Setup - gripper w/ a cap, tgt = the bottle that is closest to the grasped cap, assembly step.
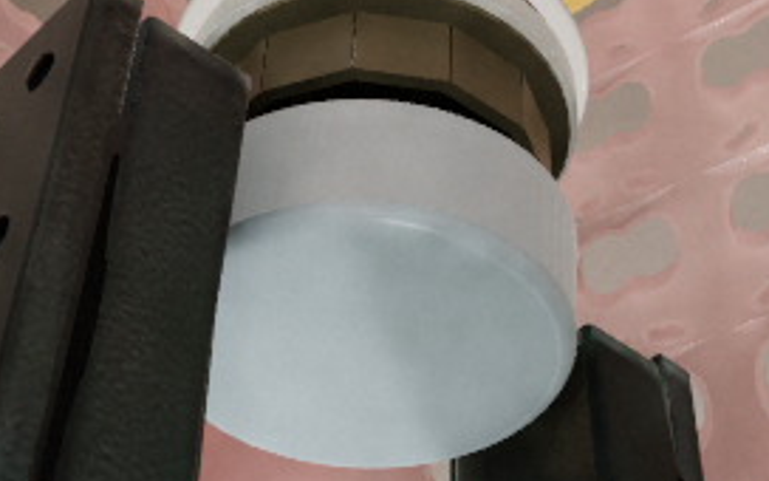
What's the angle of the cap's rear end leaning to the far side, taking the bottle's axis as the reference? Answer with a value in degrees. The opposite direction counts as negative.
0

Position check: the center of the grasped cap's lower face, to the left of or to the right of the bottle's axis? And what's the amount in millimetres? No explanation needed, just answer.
left, 0.2 mm

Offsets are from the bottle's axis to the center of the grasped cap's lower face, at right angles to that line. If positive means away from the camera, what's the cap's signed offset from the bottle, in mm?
+3.1 mm

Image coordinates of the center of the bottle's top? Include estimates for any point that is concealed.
(374, 199)

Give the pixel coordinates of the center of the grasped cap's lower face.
(369, 245)

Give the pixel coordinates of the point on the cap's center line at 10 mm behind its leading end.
(365, 331)

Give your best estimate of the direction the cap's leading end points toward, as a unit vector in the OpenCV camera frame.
[0.01, -0.71, 0.70]

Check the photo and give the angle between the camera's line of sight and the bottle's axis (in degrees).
47 degrees

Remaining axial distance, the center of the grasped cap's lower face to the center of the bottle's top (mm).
3.1 mm

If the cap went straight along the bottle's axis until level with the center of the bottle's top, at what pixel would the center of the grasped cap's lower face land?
(371, 221)

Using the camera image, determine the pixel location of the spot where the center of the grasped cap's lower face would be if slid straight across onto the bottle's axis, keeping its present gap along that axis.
(372, 224)

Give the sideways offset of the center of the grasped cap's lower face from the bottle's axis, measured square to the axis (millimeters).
3.1 mm
